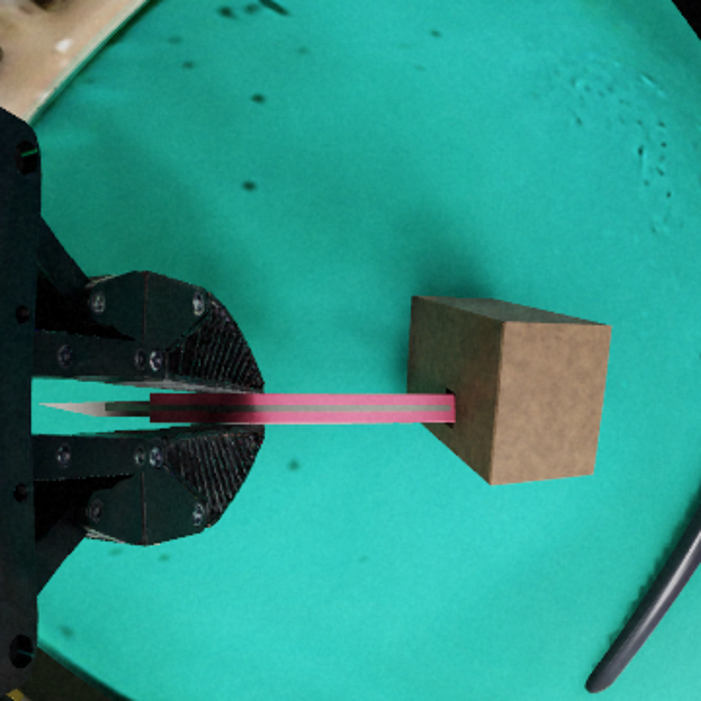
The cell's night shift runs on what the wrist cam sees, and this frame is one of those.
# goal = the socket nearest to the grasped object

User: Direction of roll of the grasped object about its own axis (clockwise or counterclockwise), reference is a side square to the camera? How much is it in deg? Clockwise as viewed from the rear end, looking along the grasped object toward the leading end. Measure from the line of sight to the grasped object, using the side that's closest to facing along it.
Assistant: Hard to tell from this view: probably between 22° clockwise and 11° counterclockwise. A closer look or another angle would help.
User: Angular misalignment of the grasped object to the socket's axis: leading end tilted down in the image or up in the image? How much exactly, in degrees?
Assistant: Down, 1°
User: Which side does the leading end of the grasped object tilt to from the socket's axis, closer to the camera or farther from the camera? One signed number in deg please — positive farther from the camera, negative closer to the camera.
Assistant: 0
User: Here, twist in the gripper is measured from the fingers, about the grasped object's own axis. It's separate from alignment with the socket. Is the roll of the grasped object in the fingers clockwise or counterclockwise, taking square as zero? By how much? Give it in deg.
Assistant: Can't tell exactly from this view: somewhere between 21° clockwise and 13° counterclockwise. A closer look or another angle would help.
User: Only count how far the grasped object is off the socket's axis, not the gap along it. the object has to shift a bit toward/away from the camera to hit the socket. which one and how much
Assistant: away, 5.3 mm
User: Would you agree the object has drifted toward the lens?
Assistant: Yes
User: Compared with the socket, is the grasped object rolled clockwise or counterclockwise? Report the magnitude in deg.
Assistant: Hard to tell from this view: somewhere between 2° clockwise and 31° counterclockwise. I'd look again from closer, or from another side.
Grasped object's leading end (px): (452, 408)
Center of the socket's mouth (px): (449, 408)
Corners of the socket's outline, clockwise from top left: (446, 387), (455, 393), (453, 430), (443, 422)
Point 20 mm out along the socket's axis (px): (399, 410)
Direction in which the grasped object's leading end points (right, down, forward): [0.93, 0.01, 0.37]
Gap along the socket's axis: 0.9 mm
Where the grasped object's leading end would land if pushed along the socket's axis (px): (454, 408)
